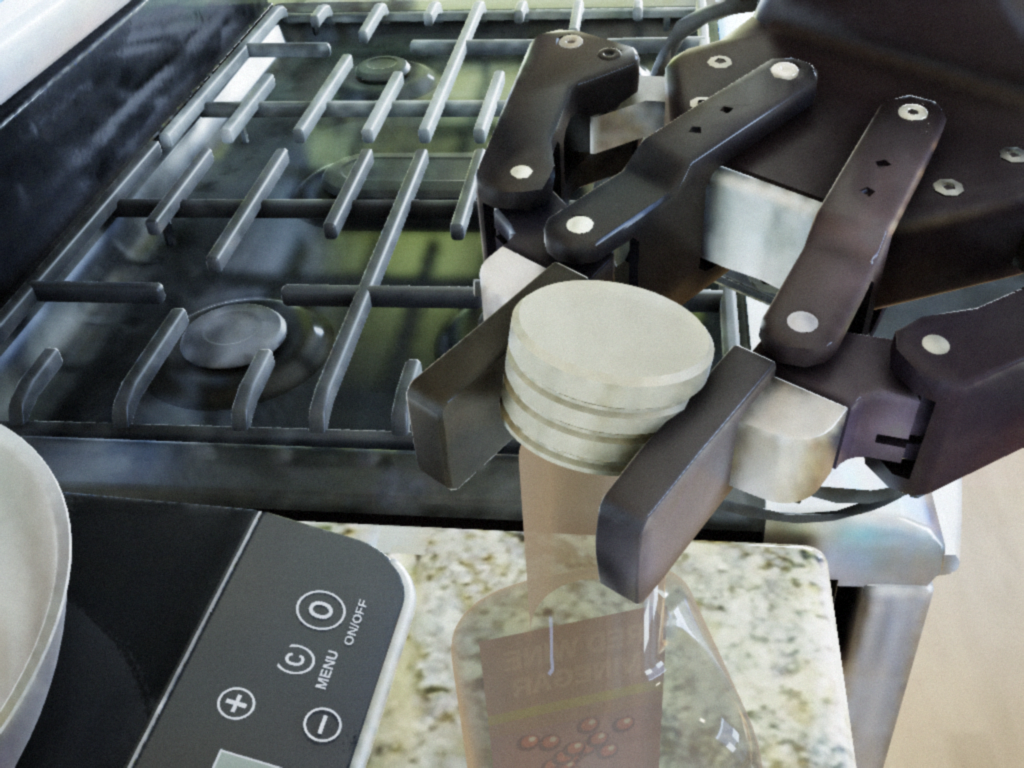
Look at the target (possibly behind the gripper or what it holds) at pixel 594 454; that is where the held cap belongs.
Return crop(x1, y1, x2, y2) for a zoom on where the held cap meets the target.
crop(440, 270, 750, 580)
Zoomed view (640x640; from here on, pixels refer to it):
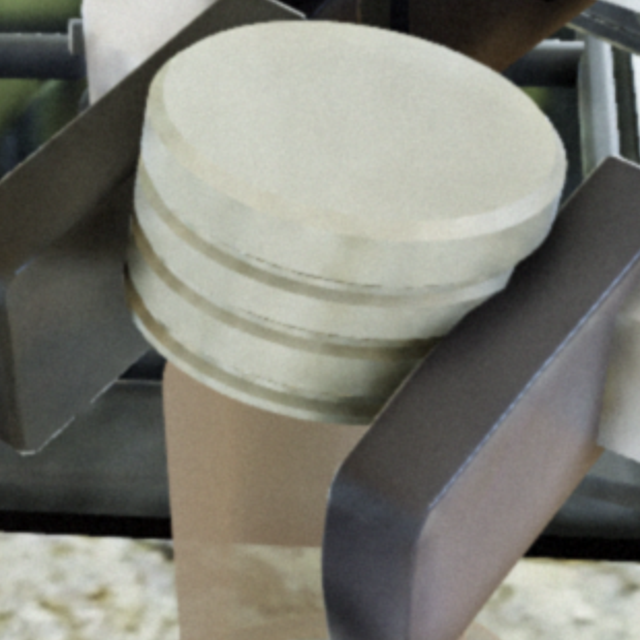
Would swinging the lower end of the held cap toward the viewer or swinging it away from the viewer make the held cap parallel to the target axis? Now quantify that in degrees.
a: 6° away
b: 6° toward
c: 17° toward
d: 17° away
a
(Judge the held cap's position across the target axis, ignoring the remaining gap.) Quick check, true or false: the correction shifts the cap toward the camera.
True
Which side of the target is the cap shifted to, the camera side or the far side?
The far side, 0.7 mm.
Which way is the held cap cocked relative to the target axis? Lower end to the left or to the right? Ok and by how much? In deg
10° left
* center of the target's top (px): (319,380)
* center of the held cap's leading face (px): (321,303)
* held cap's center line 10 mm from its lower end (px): (343,193)
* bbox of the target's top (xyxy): [162, 280, 480, 492]
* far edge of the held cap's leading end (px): (316,199)
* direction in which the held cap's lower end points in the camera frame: [-0.12, 0.84, 0.53]
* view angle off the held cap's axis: 57°
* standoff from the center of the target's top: 7.3 mm
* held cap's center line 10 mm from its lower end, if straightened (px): (320,199)
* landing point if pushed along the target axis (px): (321,374)
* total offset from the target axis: 0.7 mm
